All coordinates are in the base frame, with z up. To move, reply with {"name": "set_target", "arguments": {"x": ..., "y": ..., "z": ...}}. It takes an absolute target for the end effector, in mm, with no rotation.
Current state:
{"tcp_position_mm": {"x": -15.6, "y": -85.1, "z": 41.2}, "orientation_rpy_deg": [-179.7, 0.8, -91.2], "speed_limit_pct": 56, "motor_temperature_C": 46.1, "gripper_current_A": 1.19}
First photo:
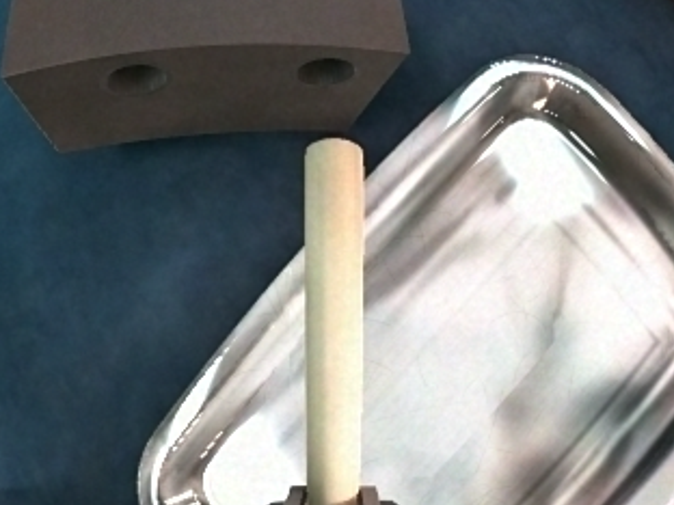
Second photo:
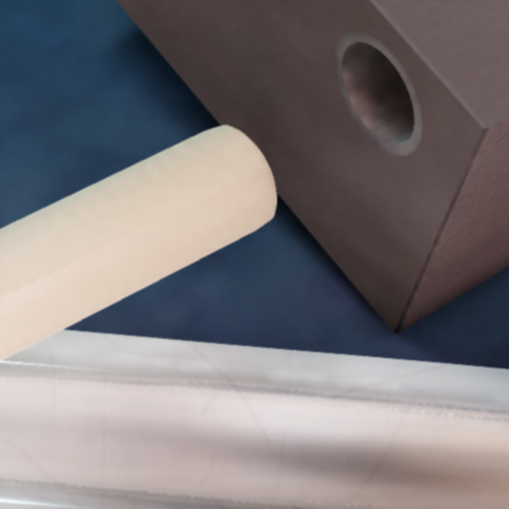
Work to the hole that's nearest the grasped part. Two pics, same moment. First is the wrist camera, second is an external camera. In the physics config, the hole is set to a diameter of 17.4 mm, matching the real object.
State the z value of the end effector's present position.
41.2 mm
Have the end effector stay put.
{"name": "set_target", "arguments": {"x": -15.6, "y": -85.1, "z": 41.2}}
